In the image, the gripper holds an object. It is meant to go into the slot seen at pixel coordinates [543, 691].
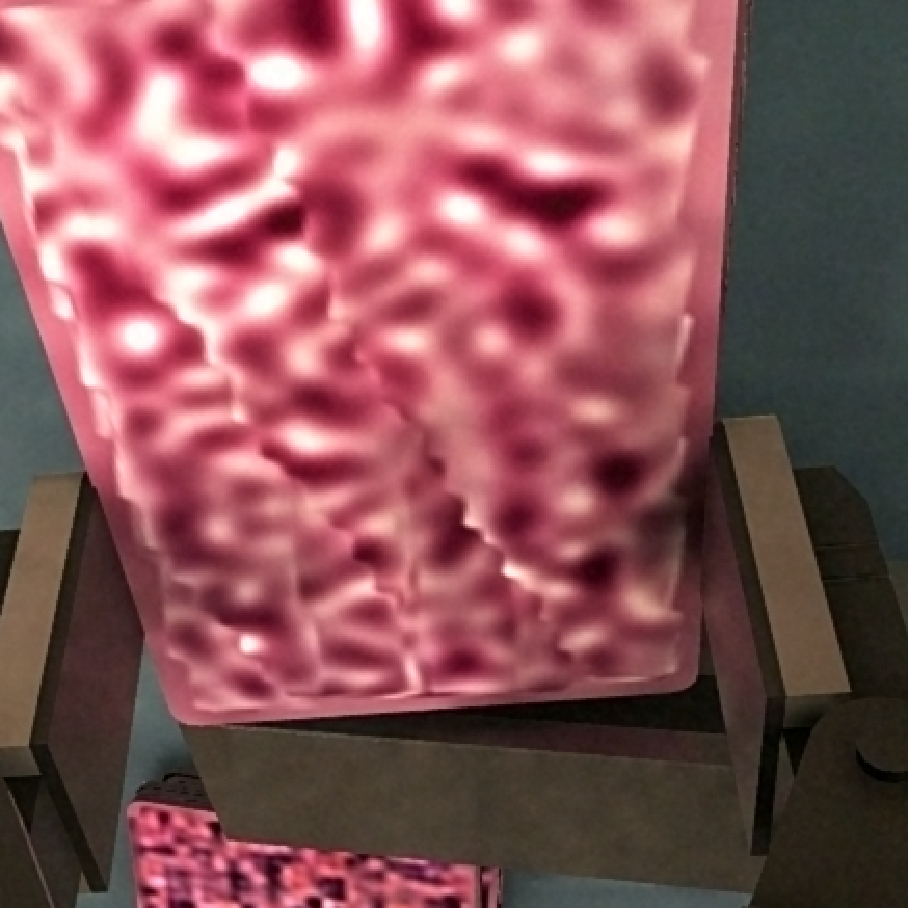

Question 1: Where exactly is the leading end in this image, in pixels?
(430, 690)
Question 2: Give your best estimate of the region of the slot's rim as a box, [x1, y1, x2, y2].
[278, 647, 824, 742]
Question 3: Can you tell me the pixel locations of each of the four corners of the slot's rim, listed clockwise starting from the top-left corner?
(294, 647), (824, 682), (821, 742), (278, 700)
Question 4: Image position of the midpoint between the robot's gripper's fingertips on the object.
(409, 525)
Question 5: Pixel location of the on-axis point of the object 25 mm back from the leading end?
(413, 540)
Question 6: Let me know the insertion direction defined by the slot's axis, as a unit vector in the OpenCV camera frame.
[0.16, 0.65, 0.74]
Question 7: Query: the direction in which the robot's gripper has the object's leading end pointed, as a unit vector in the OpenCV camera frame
[0.10, 0.66, 0.74]
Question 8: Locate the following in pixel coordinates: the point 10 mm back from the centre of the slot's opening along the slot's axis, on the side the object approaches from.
(535, 636)
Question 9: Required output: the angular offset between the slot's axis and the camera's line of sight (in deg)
38
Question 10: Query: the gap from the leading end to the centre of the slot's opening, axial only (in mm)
2.6
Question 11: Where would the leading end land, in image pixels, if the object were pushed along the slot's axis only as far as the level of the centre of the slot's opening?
(433, 704)
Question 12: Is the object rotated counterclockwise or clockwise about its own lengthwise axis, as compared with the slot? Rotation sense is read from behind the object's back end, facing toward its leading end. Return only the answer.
counterclockwise
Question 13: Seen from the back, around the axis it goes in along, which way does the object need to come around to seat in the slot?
Clockwise
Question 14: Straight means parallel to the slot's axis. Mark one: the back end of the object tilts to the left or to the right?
right
